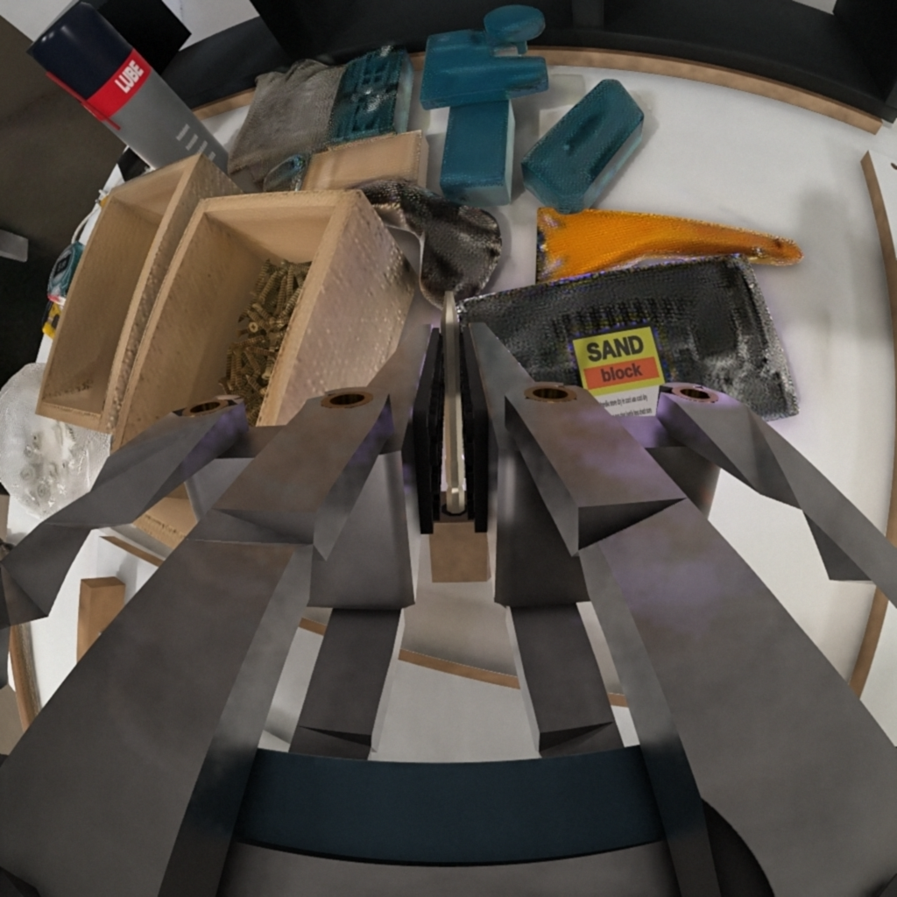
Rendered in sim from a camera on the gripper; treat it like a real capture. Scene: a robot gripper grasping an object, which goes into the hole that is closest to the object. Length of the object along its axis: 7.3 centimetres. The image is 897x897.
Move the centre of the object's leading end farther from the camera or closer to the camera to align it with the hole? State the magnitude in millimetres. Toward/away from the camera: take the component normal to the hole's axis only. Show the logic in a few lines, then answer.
Leading end at (455, 507), hole at (454, 508)
Gap along the axis ≈ 2.1 mm
Pushed straight in, it lands at (455, 512)
Its miss has a component of 4.2 px closer to the camera
Scale that way ≈ 1.61 px/mm
Offset = 4.2 / 1.61 = 2.6 mm
=> farther, 2.6 mm
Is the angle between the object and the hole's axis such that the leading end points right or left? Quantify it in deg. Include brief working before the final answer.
Leading end at (455, 507)
50 mm back along its center line: (451, 370)
If it were straight, that would be at (451, 365)
The difference has a component of 0.6 px left
At about 3.44 px/mm, that's 0.6 / 3.44 = 0.2 mm
Its back end leans asin(0.2 / 50) = 0° that way
=> 0 degrees
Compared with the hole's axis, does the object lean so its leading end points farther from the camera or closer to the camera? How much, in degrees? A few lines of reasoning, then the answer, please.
If it were straight, the object would be seen about 56° from end-on
It's seen about 52° from end-on
Its back end leans 56 - 52 = 4° closer to the camera, so its leading end points farther from the camera
=> farther, 4 degrees
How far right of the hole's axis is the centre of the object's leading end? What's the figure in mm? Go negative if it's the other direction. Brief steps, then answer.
Leading end at (455, 507), hole at (454, 508)
Gap along the axis ≈ 2.1 mm
Pushed straight in, it lands at (455, 512)
Its miss has a component of 1.2 px right
Scale that way ≈ 2.88 px/mm
Offset = 1.2 / 2.88 = 0.4 mm
=> 0.4
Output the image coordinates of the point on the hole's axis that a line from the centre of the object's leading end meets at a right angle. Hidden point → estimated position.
(454, 503)
